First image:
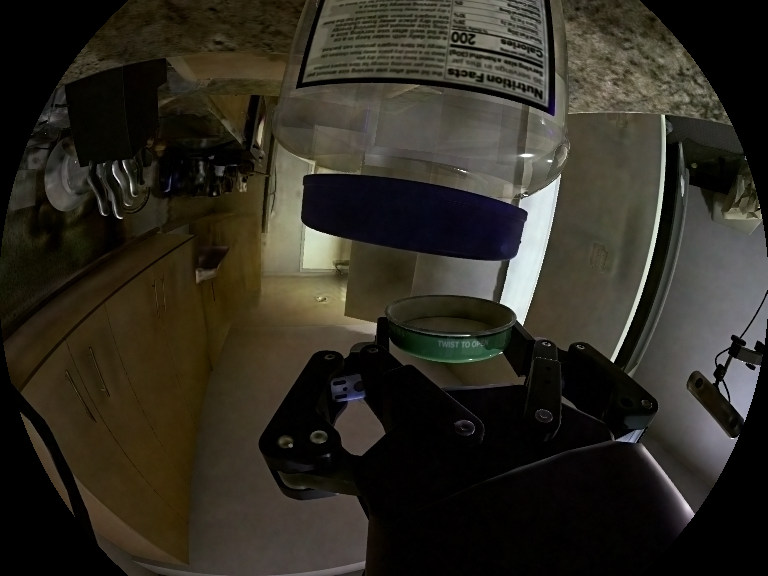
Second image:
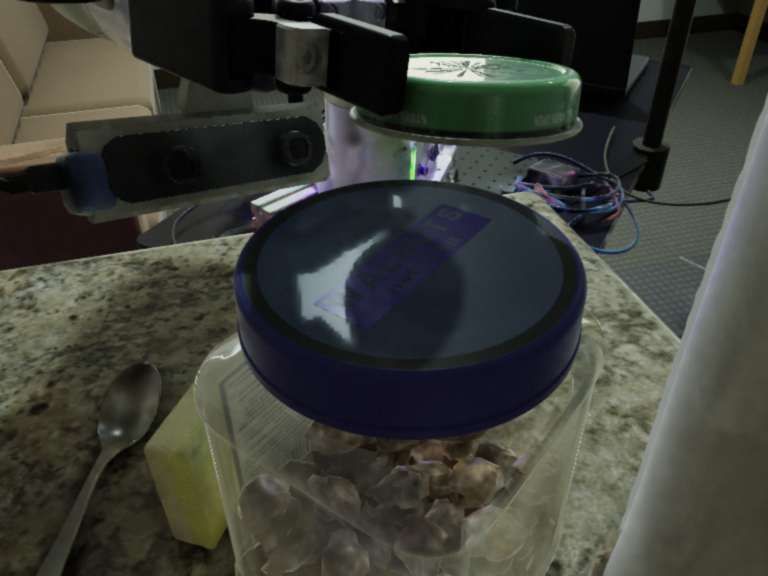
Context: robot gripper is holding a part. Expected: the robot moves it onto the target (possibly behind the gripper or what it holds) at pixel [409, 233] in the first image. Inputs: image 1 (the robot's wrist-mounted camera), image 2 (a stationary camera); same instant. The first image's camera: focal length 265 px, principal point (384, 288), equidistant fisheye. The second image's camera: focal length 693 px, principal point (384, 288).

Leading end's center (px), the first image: (450, 309)
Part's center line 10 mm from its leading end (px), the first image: (449, 325)
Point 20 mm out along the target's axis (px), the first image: (403, 268)
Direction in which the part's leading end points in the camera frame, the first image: [-0.01, -0.98, -0.20]
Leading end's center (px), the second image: (464, 119)
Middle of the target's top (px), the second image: (409, 257)
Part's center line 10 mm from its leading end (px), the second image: (466, 87)
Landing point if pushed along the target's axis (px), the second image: (457, 218)
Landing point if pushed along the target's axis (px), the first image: (465, 244)
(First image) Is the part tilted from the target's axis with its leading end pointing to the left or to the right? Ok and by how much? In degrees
10° left
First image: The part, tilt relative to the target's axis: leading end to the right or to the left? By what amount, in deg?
10° left
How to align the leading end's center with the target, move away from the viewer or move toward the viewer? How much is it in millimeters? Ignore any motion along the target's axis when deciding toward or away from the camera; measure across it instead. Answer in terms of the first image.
1.7 mm away
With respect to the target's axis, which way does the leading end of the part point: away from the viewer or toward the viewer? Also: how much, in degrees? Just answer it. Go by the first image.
6° away
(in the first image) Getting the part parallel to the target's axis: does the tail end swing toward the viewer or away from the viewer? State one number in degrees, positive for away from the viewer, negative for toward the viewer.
6
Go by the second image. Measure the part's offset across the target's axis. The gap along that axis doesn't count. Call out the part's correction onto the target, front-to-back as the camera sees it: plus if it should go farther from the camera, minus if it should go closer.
-25.9 mm
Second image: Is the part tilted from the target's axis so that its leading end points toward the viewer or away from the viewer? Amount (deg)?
11° toward
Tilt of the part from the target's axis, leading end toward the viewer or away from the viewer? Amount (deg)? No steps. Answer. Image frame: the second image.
11° toward
